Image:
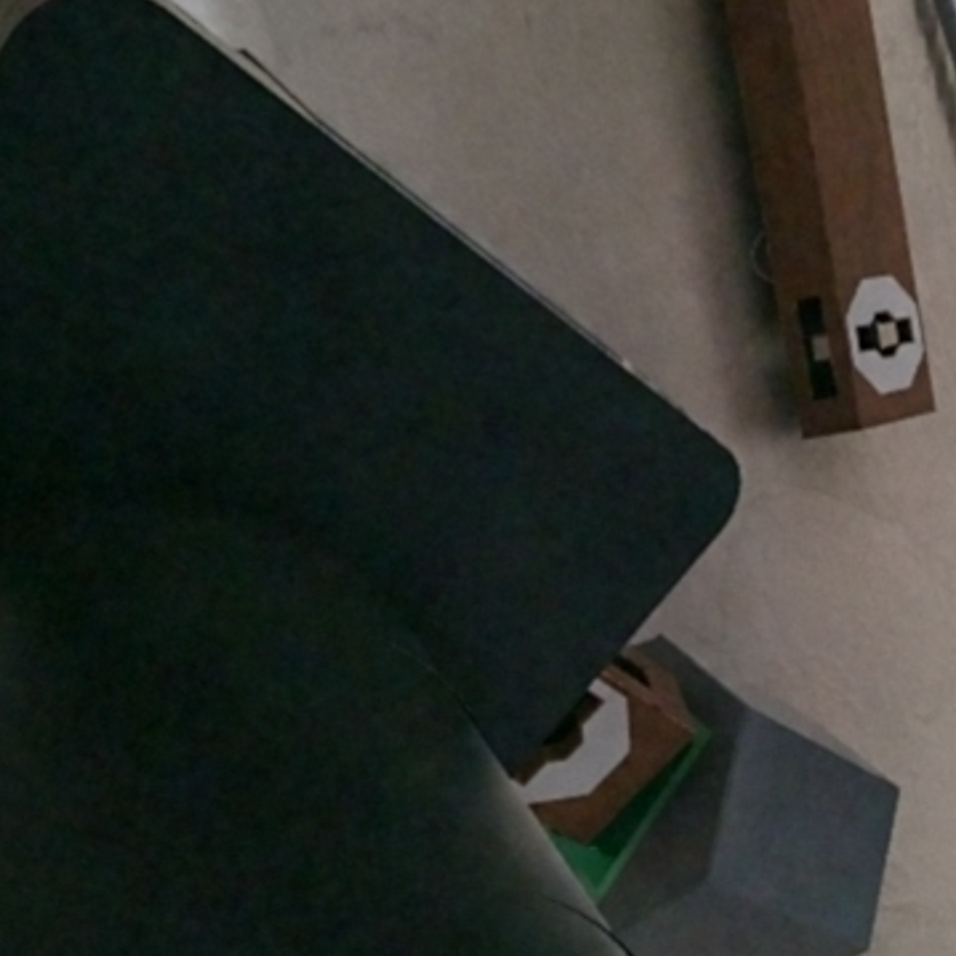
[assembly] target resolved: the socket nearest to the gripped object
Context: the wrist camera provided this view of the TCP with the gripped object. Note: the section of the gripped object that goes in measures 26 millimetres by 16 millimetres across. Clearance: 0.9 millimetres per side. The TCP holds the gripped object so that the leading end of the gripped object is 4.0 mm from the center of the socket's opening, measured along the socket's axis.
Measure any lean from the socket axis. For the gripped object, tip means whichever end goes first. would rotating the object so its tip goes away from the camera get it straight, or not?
yes
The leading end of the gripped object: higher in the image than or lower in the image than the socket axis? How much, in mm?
Higher, 4.7 mm
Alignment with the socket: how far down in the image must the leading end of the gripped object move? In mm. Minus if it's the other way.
+4.7
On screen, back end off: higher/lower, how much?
Higher, 5.8°
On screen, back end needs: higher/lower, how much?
Lower, 5.8°
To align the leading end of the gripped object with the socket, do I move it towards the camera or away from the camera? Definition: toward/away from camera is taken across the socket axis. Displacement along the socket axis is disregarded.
Away
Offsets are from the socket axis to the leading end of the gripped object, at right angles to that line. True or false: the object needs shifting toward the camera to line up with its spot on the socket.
False
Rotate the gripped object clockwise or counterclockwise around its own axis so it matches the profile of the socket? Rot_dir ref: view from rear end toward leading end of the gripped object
Counterclockwise
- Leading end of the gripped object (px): (629, 760)
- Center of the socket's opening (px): (618, 788)
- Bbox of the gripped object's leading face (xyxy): [568, 675, 698, 848]
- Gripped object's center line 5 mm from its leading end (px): (606, 746)
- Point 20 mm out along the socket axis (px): (526, 746)
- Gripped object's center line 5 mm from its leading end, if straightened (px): (607, 750)
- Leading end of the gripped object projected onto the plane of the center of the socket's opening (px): (647, 769)
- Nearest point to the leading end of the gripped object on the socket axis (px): (601, 780)
